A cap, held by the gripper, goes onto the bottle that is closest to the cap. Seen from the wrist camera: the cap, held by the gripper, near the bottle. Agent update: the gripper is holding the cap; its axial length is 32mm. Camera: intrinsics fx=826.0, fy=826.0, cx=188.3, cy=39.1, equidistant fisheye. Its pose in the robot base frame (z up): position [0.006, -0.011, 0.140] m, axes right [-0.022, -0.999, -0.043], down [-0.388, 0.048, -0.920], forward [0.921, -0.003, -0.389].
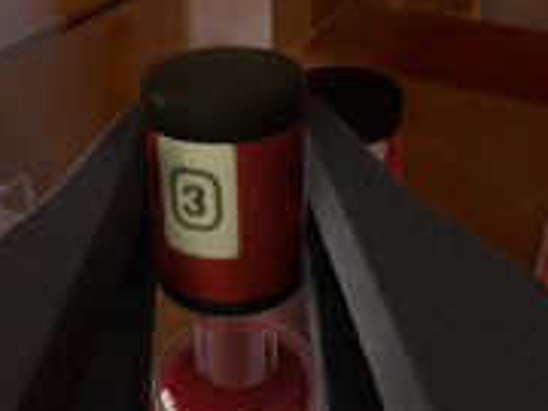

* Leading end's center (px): x=231, y=272
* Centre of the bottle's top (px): x=235, y=308
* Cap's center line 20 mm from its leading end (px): x=226, y=151
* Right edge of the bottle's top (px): x=278, y=307
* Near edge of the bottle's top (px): x=236, y=337
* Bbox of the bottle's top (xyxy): [194, 282, 278, 337]
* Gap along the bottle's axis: 8.7 mm
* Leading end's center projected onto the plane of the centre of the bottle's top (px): x=232, y=316
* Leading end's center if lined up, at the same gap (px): x=235, y=265
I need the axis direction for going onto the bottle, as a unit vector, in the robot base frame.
[0.00, 0.00, -1.00]
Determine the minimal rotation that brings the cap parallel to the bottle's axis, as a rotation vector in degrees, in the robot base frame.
[1, -5, 0]
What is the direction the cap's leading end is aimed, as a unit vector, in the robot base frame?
[-0.08, -0.01, -1.00]
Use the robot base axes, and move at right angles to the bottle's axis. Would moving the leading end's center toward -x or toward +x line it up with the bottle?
+x
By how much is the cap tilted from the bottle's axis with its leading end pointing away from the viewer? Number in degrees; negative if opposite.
-5
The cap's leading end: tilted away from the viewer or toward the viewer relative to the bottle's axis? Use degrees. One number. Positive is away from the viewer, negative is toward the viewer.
-5
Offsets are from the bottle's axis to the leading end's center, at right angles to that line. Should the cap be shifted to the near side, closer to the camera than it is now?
No
